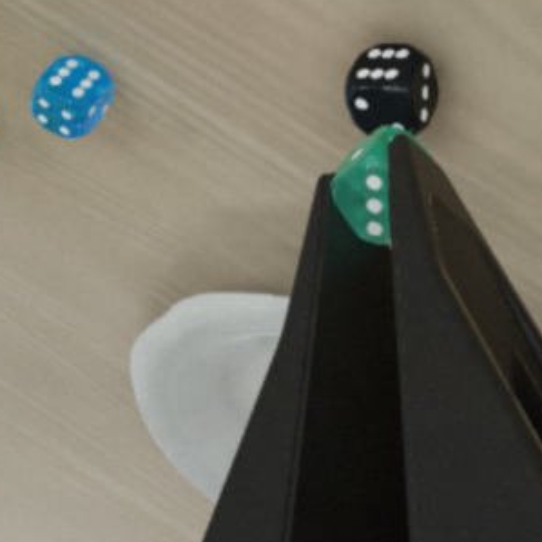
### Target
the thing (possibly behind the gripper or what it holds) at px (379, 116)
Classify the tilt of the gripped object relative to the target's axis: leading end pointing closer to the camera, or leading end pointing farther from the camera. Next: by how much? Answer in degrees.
20.2° farther
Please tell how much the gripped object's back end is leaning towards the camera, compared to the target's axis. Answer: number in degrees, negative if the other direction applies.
20.2
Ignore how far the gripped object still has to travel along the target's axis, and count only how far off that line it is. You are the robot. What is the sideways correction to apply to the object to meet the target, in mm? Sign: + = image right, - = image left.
-6 mm
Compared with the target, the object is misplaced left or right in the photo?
Right
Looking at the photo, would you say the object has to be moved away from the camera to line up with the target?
Yes
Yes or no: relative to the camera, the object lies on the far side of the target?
No
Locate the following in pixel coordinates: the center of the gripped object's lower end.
(394, 163)
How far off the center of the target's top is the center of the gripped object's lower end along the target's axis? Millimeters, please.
11 mm
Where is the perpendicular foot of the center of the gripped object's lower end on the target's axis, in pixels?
(357, 158)
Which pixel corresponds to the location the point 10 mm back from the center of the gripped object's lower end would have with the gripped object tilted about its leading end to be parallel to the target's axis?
(374, 207)
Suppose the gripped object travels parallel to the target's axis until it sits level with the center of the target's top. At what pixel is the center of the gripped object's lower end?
(415, 120)
